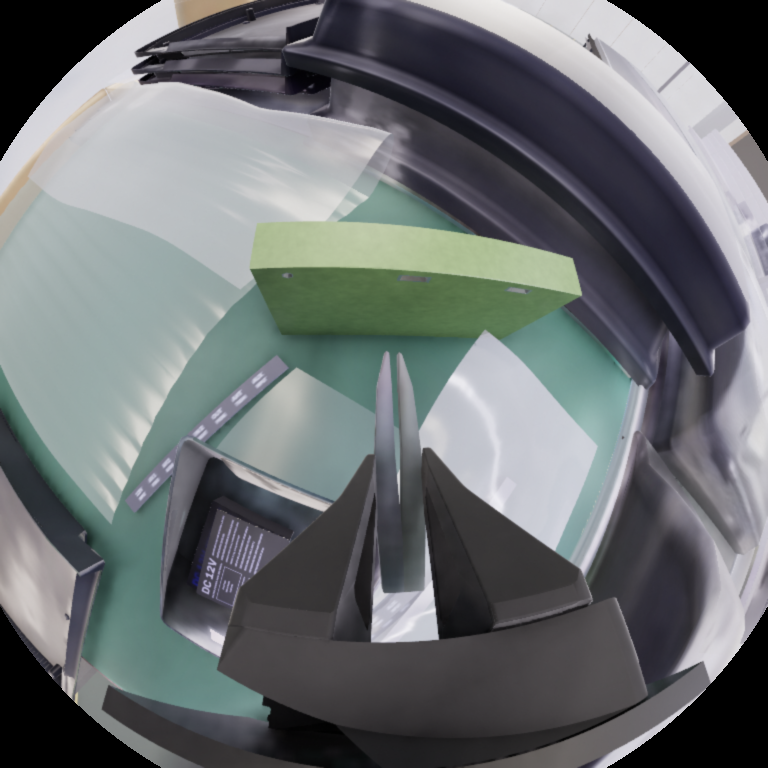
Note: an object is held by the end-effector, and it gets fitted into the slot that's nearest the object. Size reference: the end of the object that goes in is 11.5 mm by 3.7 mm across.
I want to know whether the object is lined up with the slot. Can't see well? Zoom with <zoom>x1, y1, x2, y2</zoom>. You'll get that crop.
<zoom>250, 230, 490, 470</zoom>
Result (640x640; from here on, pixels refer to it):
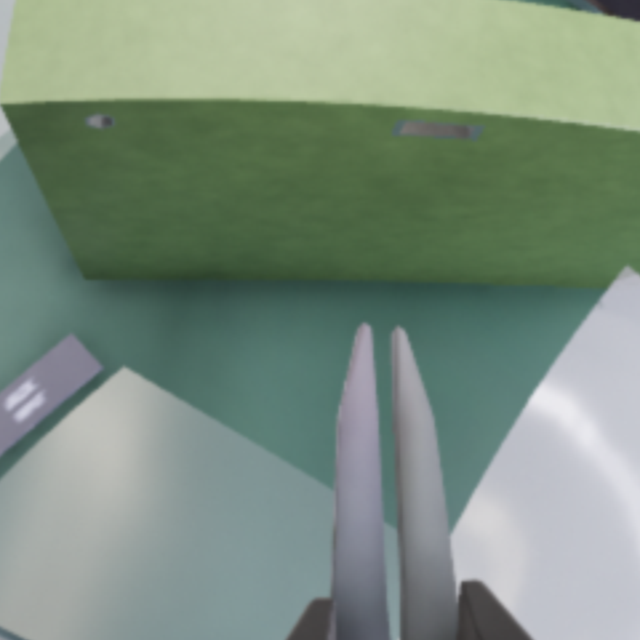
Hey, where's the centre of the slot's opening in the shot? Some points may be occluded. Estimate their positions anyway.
[437, 130]
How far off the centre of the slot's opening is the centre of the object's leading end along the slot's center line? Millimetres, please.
33.7 mm
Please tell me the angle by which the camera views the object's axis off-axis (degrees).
74°
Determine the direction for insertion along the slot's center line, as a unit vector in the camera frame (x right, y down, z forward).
[-0.03, -0.99, 0.14]
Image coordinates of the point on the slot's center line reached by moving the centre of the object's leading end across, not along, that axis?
[451, 322]
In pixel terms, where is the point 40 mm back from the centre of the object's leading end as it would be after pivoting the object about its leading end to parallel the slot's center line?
[389, 585]
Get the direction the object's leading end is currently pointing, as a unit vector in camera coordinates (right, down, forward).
[-0.04, -0.98, 0.17]
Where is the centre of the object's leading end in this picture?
[380, 323]
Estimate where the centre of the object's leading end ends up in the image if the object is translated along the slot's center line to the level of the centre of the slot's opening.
[371, 128]
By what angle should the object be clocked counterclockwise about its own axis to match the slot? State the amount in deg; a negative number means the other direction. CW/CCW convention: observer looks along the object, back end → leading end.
1
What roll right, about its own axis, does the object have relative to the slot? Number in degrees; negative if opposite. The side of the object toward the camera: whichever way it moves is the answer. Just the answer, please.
1
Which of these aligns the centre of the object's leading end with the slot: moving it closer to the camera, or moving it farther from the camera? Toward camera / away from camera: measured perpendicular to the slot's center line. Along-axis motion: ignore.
Farther
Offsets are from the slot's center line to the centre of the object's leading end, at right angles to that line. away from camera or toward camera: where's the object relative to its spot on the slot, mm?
toward camera, 2.0 mm
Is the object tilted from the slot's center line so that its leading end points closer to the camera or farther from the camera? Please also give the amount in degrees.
Farther, 2°
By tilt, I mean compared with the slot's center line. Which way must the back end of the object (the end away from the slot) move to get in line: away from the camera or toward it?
Away from the camera
